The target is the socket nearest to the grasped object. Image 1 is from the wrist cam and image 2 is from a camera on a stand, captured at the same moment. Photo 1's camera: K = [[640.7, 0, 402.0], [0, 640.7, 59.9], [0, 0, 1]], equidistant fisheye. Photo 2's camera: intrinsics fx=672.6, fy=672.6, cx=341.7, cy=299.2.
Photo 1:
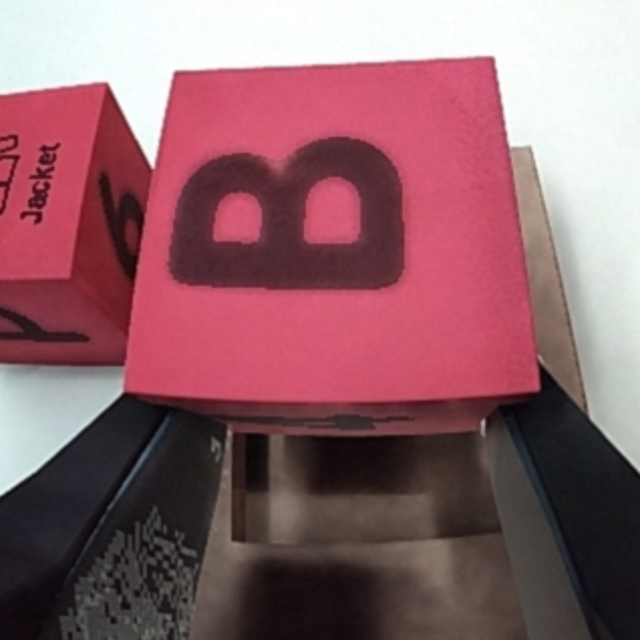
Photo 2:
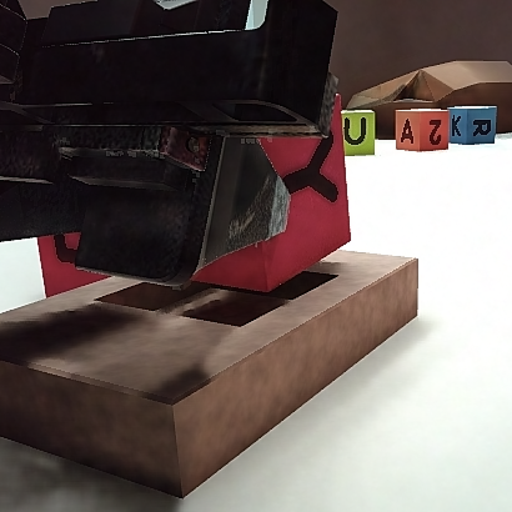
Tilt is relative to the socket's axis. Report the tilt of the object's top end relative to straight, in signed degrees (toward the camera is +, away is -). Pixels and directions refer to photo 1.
+6°

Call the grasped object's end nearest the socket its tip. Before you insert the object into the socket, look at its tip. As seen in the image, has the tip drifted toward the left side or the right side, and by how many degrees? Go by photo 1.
The right side, 2 degrees

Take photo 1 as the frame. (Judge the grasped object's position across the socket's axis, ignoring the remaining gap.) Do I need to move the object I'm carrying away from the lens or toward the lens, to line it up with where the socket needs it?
I need to move it toward the lens.

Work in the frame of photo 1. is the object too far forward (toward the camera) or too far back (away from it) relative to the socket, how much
too far back, 18.4 mm

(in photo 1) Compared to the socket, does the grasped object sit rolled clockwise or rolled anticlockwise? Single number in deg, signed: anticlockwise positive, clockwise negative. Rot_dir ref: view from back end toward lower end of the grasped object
-2
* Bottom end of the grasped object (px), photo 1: [359, 313]
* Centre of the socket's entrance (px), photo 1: [372, 407]
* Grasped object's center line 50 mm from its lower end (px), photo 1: [324, 211]
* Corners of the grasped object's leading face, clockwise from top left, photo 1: [245, 205], [474, 196], [495, 429], [230, 432]
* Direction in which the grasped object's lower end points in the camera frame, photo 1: [0.03, 0.62, 0.79]
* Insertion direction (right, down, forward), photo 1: [0.03, 0.70, 0.72]
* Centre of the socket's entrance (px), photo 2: [222, 287]
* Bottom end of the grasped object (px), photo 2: [251, 256]
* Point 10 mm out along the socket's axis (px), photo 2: [219, 256]
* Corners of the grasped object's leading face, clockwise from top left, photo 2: [144, 273], [238, 229], [352, 241], [268, 293]
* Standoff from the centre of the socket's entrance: 5.6 mm
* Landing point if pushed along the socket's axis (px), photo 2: [252, 272]
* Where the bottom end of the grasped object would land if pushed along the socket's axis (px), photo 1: [361, 323]

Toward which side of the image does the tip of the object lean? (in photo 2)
Right

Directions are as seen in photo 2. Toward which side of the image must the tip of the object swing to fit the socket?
Left

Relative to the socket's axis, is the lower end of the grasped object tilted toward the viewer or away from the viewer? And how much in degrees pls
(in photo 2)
Away, 4 degrees

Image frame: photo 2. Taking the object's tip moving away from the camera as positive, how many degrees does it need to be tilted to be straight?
-4°

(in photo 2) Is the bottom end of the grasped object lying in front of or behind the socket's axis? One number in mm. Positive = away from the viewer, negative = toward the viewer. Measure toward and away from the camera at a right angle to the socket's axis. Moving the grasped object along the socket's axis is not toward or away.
15.4

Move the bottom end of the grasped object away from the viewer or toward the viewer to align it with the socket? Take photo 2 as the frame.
Toward
